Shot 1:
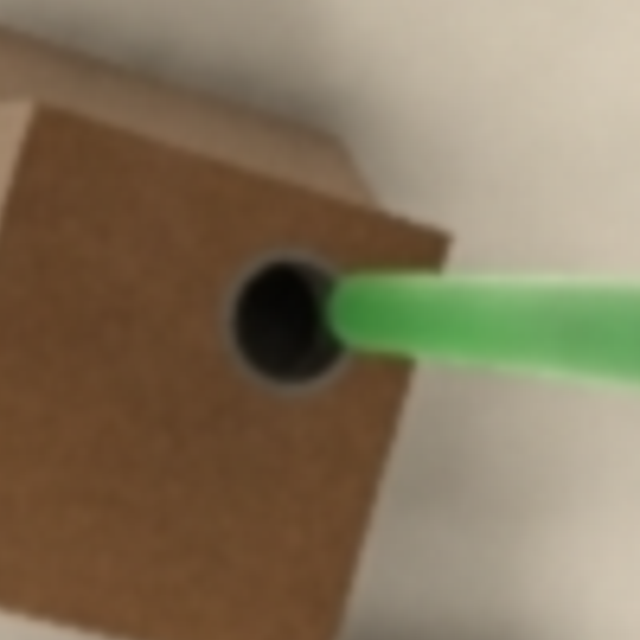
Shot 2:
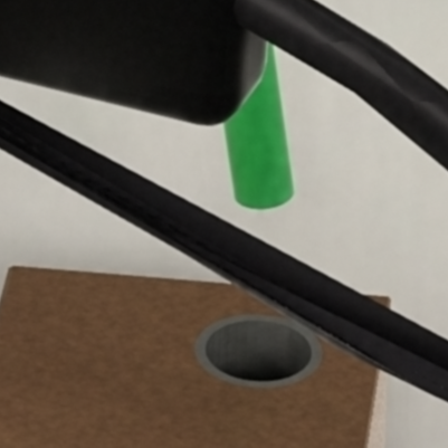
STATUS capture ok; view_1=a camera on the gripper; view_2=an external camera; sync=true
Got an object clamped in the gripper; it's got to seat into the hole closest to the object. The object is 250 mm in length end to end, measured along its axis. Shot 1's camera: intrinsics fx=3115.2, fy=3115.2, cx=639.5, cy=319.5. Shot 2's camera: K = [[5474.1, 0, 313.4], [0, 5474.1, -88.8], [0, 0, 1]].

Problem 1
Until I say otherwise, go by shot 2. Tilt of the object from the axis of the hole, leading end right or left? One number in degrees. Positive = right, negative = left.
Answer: 7
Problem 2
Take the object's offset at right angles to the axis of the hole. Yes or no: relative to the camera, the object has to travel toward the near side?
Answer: Yes
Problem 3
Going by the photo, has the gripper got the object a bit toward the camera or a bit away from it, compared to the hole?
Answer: A bit away from the camera, 2.3 mm.
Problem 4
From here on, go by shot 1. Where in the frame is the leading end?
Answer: [364, 310]
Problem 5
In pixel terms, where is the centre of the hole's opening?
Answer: [292, 322]
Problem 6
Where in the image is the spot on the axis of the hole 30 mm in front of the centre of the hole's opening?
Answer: [384, 335]
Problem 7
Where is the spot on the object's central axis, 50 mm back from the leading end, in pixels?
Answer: [483, 322]
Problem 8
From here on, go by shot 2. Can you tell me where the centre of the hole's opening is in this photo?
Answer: [258, 350]
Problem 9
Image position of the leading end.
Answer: [264, 192]
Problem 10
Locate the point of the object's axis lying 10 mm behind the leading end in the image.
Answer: [255, 124]
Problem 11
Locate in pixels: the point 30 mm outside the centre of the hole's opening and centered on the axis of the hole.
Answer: [264, 150]
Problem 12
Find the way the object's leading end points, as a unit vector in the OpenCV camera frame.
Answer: [0.10, 0.86, 0.50]
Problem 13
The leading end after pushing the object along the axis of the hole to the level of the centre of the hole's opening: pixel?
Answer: [259, 340]
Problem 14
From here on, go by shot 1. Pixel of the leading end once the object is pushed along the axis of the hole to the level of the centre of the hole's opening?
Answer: [296, 302]
